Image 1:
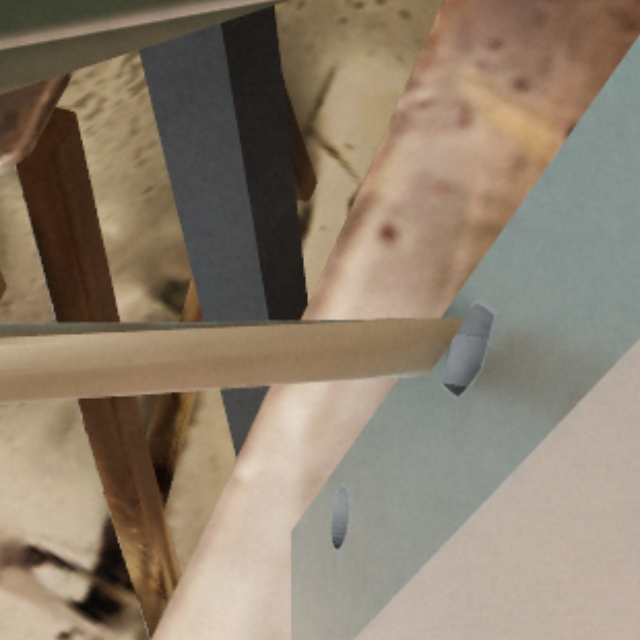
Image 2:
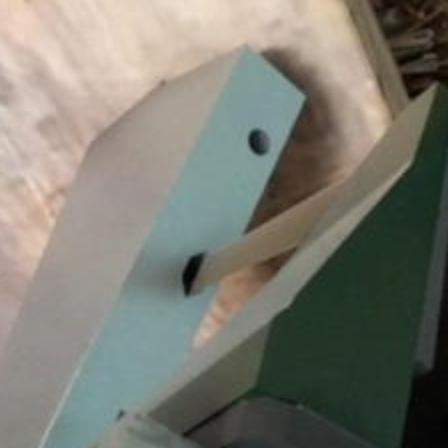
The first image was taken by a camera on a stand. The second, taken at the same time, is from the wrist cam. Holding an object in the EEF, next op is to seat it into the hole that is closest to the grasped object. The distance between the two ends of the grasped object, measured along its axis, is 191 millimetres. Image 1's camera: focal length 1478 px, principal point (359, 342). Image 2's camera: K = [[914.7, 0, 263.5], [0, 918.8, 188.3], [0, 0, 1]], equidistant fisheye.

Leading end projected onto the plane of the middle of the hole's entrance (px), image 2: (191, 277)
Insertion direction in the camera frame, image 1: [0.95, 0.13, 0.27]
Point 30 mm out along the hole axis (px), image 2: (260, 262)

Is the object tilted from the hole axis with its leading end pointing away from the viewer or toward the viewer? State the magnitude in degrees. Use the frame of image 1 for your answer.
Away, 3 deg
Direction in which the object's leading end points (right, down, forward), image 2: [-0.50, 0.30, 0.81]
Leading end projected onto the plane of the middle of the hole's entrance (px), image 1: (473, 351)
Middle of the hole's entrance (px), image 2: (196, 274)

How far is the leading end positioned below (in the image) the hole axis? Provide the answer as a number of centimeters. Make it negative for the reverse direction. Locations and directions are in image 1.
0.00
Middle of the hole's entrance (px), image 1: (467, 350)
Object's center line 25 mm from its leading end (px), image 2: (240, 254)
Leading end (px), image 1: (445, 347)

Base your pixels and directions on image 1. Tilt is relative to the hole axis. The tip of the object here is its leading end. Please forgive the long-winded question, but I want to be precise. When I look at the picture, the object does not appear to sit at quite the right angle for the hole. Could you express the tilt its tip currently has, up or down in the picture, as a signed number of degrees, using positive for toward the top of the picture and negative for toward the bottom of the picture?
+9°

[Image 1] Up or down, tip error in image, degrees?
Up 9°

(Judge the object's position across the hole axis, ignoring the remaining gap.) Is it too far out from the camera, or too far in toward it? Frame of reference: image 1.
Too far in toward the camera, 1.9 mm.
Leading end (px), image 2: (197, 275)
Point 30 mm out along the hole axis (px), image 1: (196, 311)
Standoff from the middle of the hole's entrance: 0.32 cm

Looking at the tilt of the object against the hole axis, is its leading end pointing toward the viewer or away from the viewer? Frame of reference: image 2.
Away

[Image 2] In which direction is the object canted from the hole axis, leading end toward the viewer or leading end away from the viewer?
Away
